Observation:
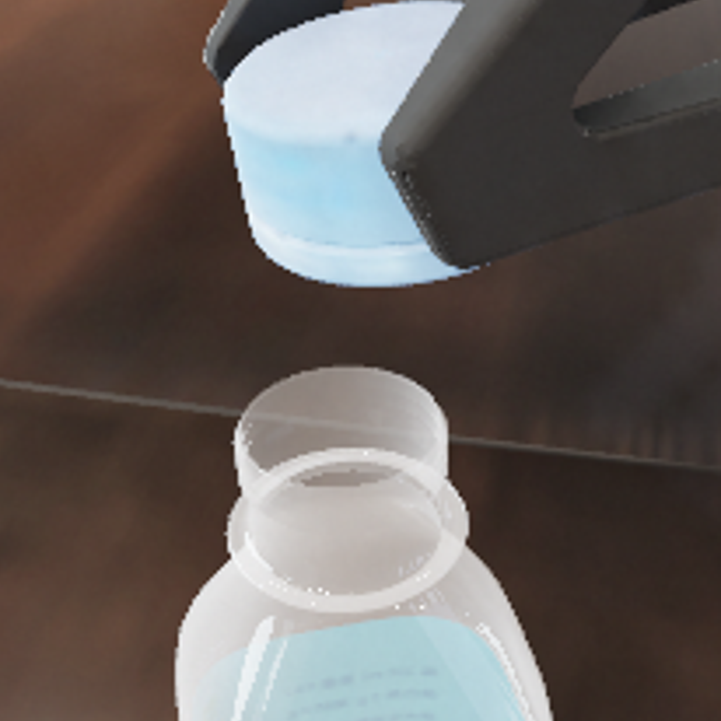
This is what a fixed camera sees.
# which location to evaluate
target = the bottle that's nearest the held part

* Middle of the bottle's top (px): (340, 426)
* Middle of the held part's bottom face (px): (405, 201)
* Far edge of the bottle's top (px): (339, 366)
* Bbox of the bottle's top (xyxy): [234, 366, 447, 496]
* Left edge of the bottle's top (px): (232, 432)
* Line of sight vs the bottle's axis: 53.3°
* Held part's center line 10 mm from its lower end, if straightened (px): (401, 106)
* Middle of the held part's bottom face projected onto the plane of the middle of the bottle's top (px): (415, 490)

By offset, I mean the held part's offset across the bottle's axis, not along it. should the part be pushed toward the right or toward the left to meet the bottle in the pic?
toward the left

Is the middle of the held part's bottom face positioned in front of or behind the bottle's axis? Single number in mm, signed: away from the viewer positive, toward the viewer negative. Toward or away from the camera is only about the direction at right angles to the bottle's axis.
-13

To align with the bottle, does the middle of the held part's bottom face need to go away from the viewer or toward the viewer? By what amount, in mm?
Away, 13 mm

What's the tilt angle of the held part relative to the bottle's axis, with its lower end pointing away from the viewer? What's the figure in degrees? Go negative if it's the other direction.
3.5

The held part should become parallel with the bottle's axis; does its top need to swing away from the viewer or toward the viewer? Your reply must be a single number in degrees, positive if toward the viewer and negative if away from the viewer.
-3.5

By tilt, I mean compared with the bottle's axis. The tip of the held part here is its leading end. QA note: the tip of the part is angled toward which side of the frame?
Right

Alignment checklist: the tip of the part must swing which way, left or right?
left
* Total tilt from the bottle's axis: 6.9°
